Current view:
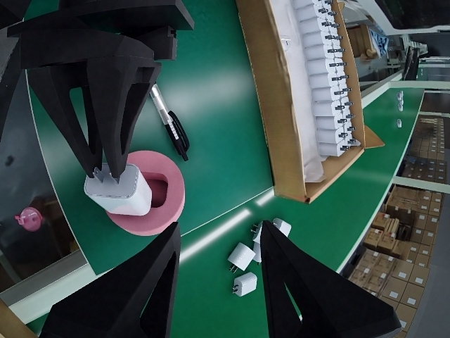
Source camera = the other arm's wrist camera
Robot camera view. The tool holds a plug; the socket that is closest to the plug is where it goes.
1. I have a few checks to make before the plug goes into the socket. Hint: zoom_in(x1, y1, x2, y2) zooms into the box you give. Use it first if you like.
zoom_in(60, 150, 190, 280)
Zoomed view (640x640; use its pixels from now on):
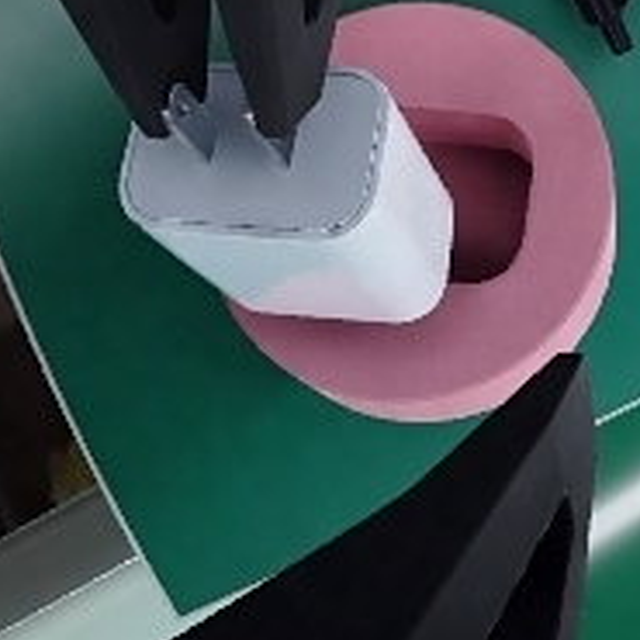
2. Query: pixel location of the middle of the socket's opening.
[401, 188]
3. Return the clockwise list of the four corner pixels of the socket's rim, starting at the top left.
[298, 95], [540, 118], [518, 289], [263, 260]
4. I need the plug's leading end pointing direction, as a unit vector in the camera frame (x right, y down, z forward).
[-0.07, 0.44, 0.89]
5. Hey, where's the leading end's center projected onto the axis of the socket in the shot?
[397, 182]
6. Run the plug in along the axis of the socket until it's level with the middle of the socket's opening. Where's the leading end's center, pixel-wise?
[343, 250]
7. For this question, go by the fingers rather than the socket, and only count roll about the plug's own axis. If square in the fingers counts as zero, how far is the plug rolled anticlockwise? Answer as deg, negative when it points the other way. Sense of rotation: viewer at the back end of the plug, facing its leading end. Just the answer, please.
3
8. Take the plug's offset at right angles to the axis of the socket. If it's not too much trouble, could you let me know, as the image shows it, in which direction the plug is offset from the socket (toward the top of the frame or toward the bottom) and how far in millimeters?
Toward the bottom of the frame, 12.5 mm
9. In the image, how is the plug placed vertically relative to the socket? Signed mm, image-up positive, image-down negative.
-12.5 mm
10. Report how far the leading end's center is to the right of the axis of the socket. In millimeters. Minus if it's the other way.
-9.3
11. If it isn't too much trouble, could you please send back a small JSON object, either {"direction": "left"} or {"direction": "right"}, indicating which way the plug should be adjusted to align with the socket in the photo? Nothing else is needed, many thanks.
{"direction": "right"}
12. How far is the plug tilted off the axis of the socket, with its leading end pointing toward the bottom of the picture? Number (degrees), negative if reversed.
1
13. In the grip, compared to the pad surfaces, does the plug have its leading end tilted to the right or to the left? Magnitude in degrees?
0°
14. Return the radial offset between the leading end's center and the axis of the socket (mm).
15.5
